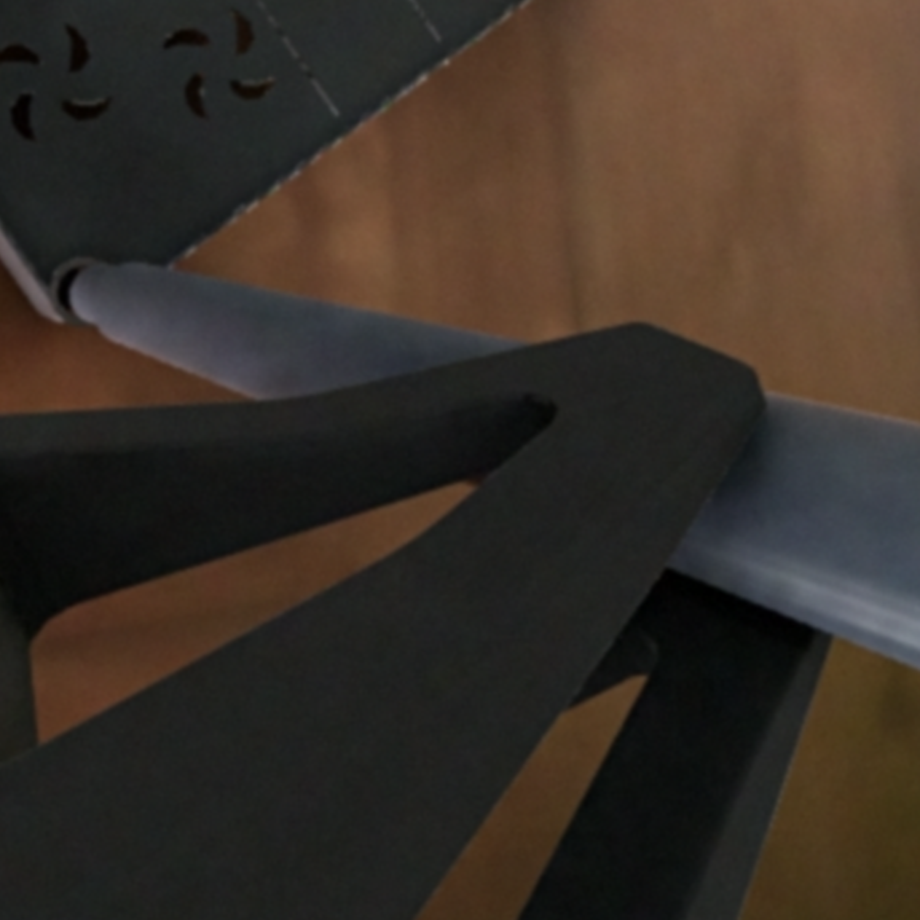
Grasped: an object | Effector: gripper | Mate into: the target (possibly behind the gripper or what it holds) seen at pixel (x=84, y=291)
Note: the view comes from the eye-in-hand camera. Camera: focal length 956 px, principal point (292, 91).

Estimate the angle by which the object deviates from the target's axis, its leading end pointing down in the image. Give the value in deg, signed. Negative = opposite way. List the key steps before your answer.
Leading end at (98, 292)
50 mm back along its center line: (202, 324)
If it were straight, that would be at (132, 298)
The difference has a component of 27.0 px down in the image
At about 6.1 px/mm, that's 27.0 / 6.1 = 4.4 mm
Its rear end leans asin(4.4 / 50) = 5° that way, so its leading end points up in the image
=> -5
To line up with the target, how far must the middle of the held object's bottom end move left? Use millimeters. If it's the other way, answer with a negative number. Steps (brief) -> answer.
Leading end at (98, 292), target at (84, 291)
Gap along the axis ≈ 30.0 mm
Pushed straight in, it lands at (84, 290)
Its miss has a component of 0.2 px right
Scale that way ≈ 4.17 px/mm
Offset = 0.2 / 4.17 = 0.0 mm
=> 0.0
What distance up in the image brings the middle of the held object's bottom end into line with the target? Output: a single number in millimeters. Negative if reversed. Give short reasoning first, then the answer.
Leading end at (98, 292), target at (84, 291)
Gap along the axis ≈ 30.0 mm
Pushed straight in, it lands at (84, 290)
Its miss has a component of 0.8 px up in the image
Scale that way ≈ 4.19 px/mm
Offset = 0.8 / 4.19 = 0.2 mm
=> -0.2
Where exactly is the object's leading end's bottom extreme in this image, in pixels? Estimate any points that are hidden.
(96, 322)
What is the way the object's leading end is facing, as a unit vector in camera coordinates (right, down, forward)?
[-0.53, 0.07, 0.85]
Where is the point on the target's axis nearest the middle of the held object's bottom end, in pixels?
(98, 293)
